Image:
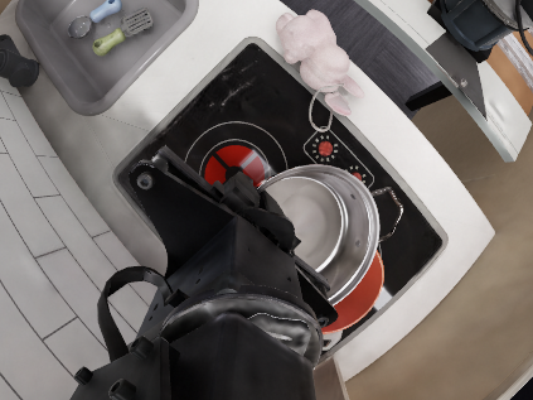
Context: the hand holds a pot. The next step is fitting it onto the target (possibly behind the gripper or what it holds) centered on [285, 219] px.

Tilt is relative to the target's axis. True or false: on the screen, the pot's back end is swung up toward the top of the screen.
False

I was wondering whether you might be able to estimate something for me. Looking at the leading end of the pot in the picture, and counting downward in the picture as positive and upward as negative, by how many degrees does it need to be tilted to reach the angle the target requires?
+9°

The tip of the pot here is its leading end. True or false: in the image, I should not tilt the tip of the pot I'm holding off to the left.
True

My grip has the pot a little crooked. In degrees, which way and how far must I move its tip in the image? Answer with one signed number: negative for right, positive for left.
-15°

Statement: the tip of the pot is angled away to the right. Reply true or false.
false
